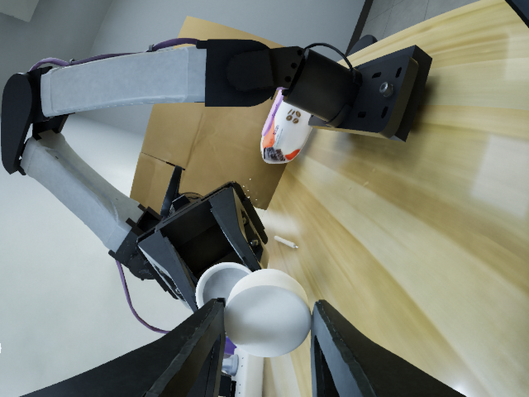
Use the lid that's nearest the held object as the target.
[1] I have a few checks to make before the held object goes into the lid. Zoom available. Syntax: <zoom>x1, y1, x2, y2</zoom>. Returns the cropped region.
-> <zoom>200, 180, 410, 390</zoom>
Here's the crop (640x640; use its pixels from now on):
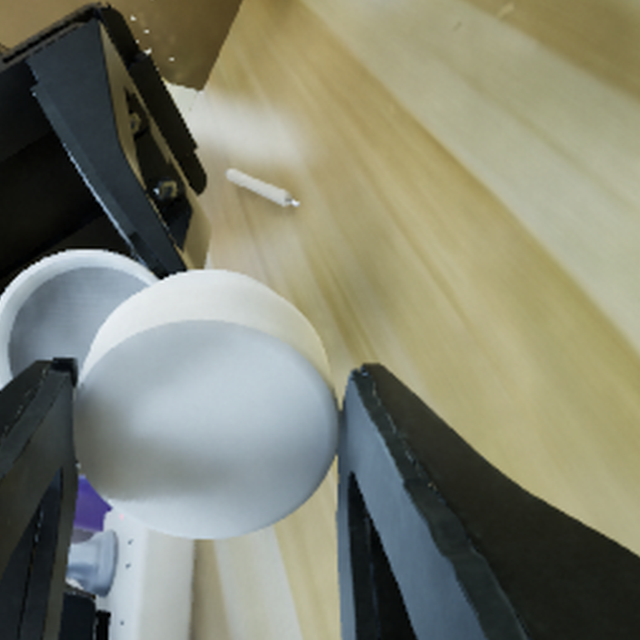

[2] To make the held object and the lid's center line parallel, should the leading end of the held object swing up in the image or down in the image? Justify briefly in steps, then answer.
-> Leading end at (209, 357)
20 mm back along its center line: (204, 424)
If it were straight, that would be at (208, 349)
The difference has a component of 75.3 px down in the image
At about 7.72 px/mm, that's 75.3 / 7.72 = 9.8 mm
Its tail end leans asin(9.8 / 20) = 29° that way, so its leading end points up in the image
Answer: Down

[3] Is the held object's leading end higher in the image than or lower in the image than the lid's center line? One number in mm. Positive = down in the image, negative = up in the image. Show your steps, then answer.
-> Leading end at (209, 357), lid at (85, 348)
Gap along the axis ≈ 8.1 mm
Pushed straight in, it lands at (209, 360)
Its miss has a component of 10.4 px down in the image
Scale that way ≈ 6.03 px/mm
Offset = 10.4 / 6.03 = 1.7 mm
Answer: +1.7

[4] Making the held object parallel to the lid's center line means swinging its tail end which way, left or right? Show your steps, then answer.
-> Leading end at (209, 357)
20 mm back along its center line: (204, 424)
If it were straight, that would be at (208, 349)
The difference has a component of 4.6 px left
At about 7.97 px/mm, that's 4.6 / 7.97 = 0.6 mm
Its tail end leans asin(0.6 / 20) = 2° that way, so its leading end points right
Answer: Right
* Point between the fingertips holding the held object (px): (208, 403)
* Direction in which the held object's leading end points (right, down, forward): [0.05, -0.06, 1.00]
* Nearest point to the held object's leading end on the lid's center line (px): (76, 344)
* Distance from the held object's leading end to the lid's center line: 20.3 mm
